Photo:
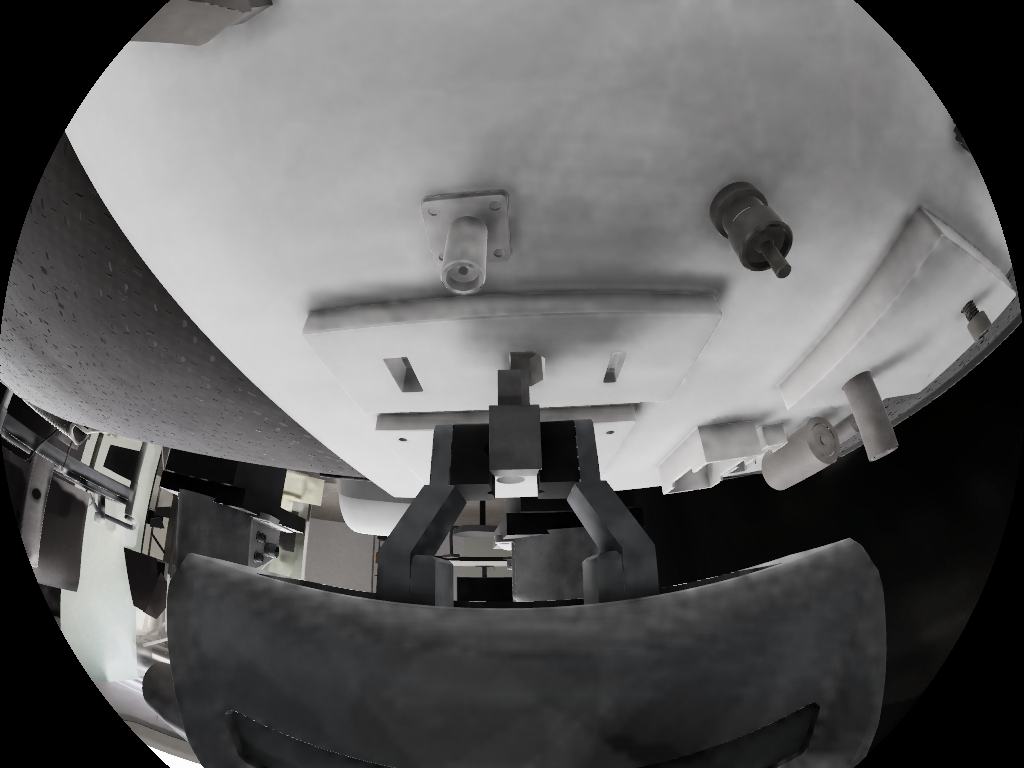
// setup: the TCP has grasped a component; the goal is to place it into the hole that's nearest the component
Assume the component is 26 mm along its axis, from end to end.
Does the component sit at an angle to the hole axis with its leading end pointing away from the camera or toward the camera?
toward

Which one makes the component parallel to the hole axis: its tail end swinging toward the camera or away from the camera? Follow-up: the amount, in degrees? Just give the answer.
12° toward

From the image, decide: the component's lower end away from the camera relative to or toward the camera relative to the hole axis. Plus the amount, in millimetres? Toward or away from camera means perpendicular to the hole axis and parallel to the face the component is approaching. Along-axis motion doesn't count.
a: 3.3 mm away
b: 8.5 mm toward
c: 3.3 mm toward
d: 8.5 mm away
c

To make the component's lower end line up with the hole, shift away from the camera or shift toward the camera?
away
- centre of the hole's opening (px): [526, 370]
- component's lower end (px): [513, 380]
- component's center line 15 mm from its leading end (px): [514, 433]
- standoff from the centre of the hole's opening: 5.2 mm
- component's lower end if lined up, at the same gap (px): [527, 385]
